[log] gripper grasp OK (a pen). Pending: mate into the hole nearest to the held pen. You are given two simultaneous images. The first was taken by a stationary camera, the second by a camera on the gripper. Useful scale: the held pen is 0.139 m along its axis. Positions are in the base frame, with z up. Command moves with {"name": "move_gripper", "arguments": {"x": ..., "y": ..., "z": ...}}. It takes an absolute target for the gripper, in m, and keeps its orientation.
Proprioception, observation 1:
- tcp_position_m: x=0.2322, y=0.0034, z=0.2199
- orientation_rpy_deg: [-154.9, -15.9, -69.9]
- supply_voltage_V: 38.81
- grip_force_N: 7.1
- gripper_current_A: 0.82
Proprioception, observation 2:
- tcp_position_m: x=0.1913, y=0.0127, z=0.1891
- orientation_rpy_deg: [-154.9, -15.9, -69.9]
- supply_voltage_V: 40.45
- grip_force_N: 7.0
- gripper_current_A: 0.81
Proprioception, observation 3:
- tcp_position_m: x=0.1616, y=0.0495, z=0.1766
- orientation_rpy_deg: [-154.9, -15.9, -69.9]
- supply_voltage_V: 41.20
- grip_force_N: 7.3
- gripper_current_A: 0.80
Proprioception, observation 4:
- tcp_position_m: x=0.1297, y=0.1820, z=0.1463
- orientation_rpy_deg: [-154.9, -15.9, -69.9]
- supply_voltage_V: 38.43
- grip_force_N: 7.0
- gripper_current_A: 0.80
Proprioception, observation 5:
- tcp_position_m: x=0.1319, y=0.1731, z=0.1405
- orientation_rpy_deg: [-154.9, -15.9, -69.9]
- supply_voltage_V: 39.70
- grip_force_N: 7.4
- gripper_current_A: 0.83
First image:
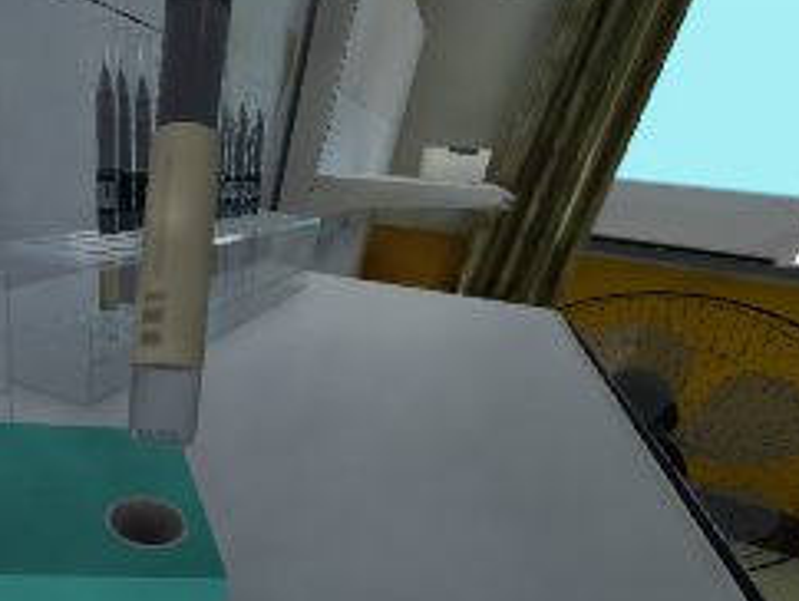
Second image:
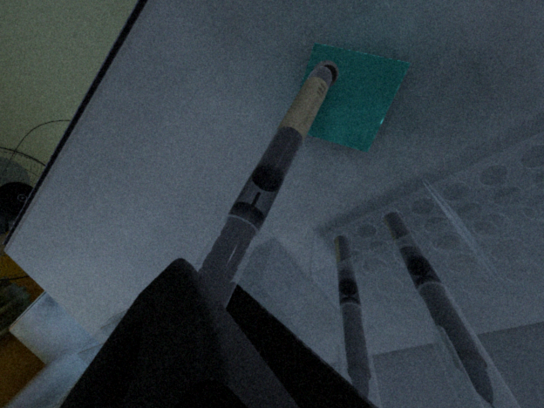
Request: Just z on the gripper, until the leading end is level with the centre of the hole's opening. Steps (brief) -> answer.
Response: Now at x=0.1319, y=0.1731, z=0.1405
Move by x=0.0000, y=0.0000, z=-0.0120
x: 0.1319 + 0.0000 = 0.1319
y: 0.1731 + 0.0000 = 0.1731
z: 0.1405 - 0.0120 = 0.1285
Final answer: {"name": "move_gripper", "arguments": {"x": 0.1319, "y": 0.1731, "z": 0.1285}}

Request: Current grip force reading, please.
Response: 7.4 N

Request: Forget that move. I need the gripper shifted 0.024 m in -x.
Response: {"name": "move_gripper", "arguments": {"x": 0.1079, "y": 0.1731, "z": 0.1405}}
